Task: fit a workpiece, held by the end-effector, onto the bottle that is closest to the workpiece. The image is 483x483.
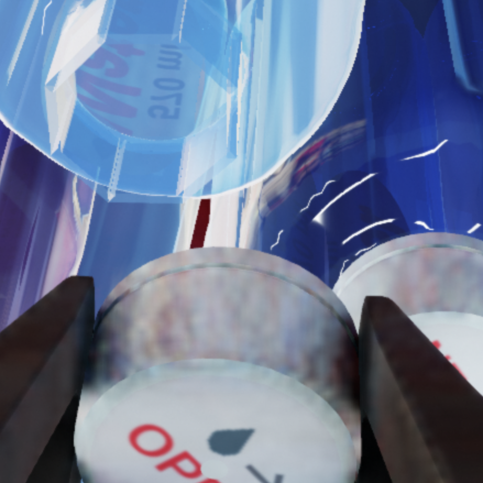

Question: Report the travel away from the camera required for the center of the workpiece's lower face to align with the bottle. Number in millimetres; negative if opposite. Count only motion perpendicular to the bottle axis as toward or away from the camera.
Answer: -12.7
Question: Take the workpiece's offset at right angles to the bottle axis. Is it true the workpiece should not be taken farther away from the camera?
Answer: Yes
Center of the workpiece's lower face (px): [224, 353]
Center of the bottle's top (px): [141, 122]
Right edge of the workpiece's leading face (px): [357, 371]
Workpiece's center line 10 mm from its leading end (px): [219, 409]
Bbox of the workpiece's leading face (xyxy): [91, 244, 359, 448]
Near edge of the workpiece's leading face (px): [243, 245]
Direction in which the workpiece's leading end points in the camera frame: [0.11, -0.65, 0.75]
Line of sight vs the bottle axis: 30°
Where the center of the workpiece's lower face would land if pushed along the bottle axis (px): [235, 217]
